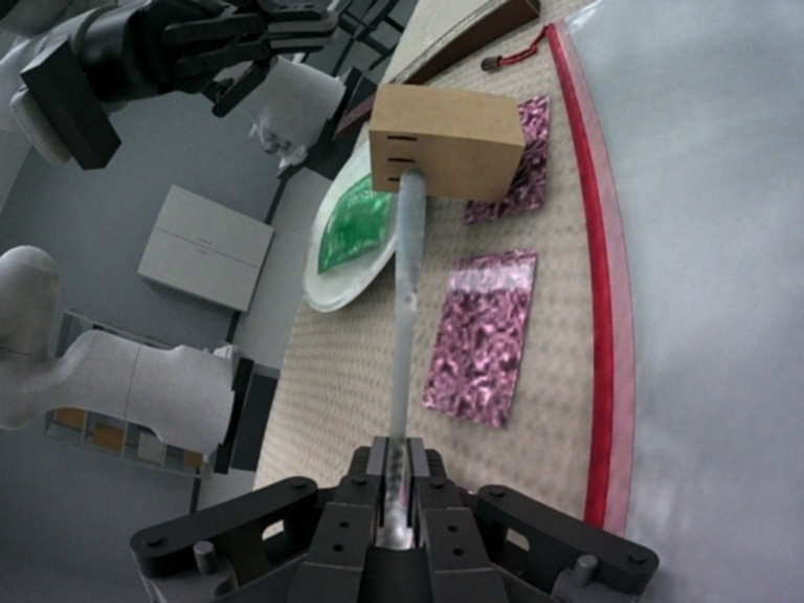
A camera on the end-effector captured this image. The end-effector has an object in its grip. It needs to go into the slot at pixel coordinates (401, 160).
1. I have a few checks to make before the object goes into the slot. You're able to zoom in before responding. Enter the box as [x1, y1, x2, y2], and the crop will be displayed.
[340, 140, 460, 260]
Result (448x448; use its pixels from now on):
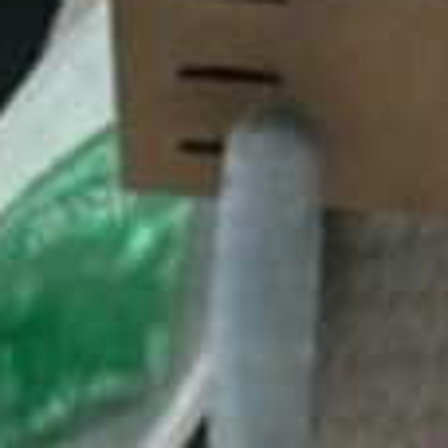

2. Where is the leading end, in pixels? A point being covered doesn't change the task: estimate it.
(277, 102)

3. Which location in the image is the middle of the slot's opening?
(230, 74)

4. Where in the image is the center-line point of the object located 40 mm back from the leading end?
(260, 378)

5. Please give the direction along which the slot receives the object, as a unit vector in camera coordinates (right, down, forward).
[0.08, -0.91, 0.40]

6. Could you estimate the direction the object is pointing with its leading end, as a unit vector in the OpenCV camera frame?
[0.06, -0.97, 0.23]

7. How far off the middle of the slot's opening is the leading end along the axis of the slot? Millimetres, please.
4.2 mm

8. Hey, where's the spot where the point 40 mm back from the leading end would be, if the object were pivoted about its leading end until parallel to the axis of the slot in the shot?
(256, 349)

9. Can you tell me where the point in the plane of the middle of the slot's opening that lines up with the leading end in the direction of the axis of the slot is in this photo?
(278, 80)

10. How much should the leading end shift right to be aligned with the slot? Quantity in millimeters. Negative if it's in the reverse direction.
-6.6

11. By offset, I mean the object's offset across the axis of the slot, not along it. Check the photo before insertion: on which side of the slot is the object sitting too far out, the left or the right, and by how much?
The right, 6.6 mm

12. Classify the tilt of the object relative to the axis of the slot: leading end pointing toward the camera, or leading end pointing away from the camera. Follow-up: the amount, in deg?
toward, 10°

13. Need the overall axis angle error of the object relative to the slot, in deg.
10°
